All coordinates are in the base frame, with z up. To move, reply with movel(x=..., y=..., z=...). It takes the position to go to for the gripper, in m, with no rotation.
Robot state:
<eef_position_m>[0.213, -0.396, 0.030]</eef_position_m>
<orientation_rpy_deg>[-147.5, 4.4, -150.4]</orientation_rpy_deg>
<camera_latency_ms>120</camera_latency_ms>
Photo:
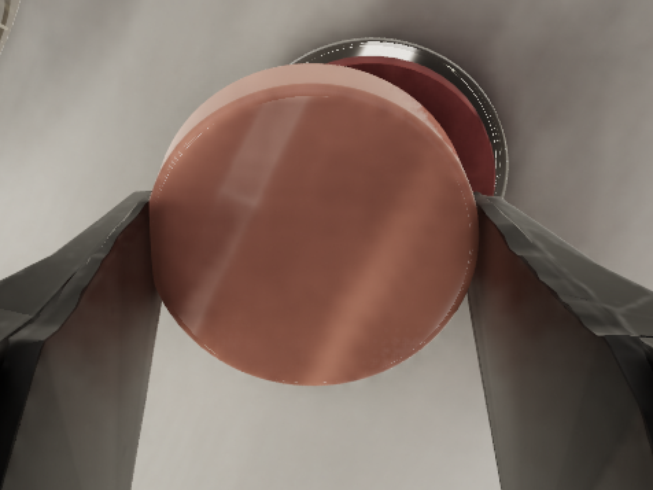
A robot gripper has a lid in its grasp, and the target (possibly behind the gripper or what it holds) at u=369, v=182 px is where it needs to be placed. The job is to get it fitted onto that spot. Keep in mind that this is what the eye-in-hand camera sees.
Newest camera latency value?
120 ms

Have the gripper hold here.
movel(x=0.213, y=-0.396, z=0.030)
